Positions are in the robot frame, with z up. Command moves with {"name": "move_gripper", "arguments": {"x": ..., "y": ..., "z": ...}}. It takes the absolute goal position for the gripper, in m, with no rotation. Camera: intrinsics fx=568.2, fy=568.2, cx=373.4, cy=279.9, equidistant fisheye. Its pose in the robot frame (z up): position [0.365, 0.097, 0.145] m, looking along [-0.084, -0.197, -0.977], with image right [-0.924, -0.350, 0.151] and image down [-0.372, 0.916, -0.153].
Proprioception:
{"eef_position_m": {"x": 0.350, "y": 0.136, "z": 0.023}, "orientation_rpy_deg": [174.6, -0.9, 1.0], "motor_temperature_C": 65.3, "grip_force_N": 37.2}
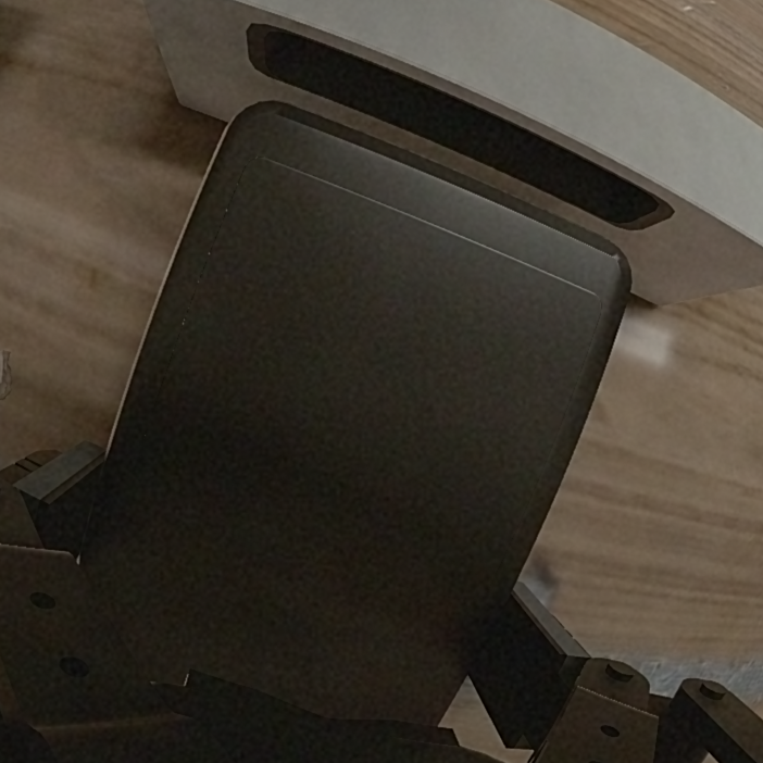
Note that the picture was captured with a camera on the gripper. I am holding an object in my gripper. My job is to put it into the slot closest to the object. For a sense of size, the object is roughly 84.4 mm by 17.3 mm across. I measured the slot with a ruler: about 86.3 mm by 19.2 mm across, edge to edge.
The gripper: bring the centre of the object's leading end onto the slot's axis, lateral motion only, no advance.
{"name": "move_gripper", "arguments": {"x": 0.350, "y": 0.136, "z": 0.023}}

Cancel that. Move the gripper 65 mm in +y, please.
{"name": "move_gripper", "arguments": {"x": 0.350, "y": 0.201, "z": 0.023}}
